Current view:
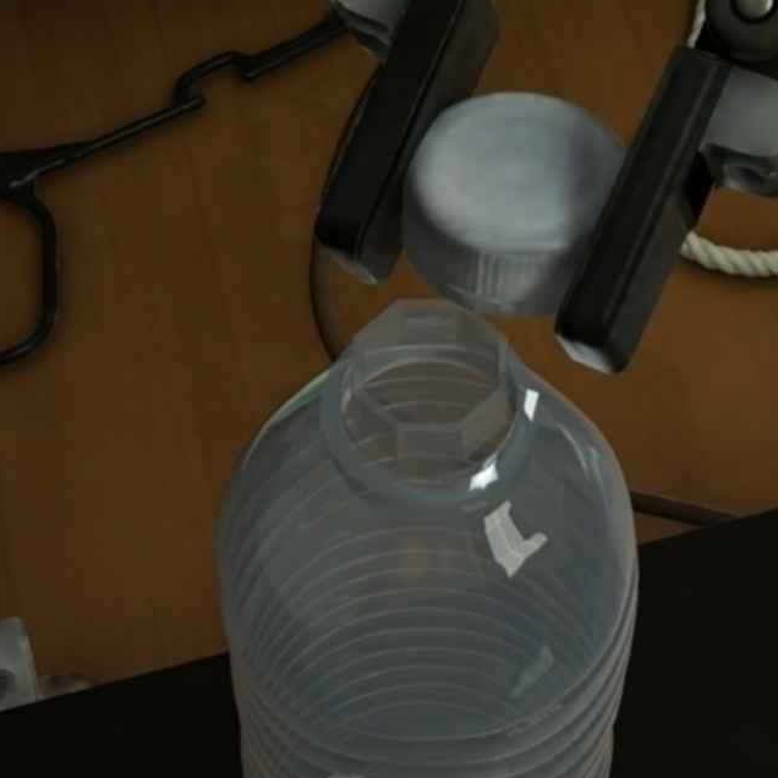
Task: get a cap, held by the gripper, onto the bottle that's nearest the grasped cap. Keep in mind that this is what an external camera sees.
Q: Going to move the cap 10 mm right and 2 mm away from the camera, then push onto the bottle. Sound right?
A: Not yet. That move goes the wrong way. Swing the cap's top 7.1 degrees toward the camera, pivoting on its leading end. Shift the cap 10 mm left and 2 mm away from the camera. Then guide it straight on.
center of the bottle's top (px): (430,364)
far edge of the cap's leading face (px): (515,152)
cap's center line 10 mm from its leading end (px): (518,178)
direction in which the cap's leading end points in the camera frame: [-0.04, 0.64, 0.77]
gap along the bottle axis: 35 mm
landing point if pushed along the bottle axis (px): (505,382)
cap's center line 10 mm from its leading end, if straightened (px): (517,186)
